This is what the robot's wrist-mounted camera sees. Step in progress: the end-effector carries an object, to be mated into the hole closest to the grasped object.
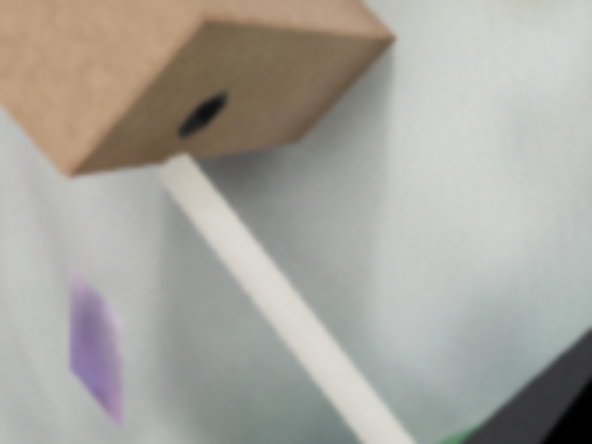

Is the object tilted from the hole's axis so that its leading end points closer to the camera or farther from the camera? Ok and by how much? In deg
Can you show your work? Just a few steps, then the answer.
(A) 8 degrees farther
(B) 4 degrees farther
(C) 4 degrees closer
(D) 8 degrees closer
If it were straight, the object would be seen about 74° from end-on
It's seen about 66° from end-on
Its tail end leans 74 - 66 = 8° closer to the camera, so its leading end points farther from the camera
Answer: A

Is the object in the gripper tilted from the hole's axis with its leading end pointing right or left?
right
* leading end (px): (172, 165)
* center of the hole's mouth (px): (203, 115)
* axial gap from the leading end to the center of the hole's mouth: 1.7 mm
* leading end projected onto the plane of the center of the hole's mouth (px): (161, 153)
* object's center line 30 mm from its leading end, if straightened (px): (367, 384)
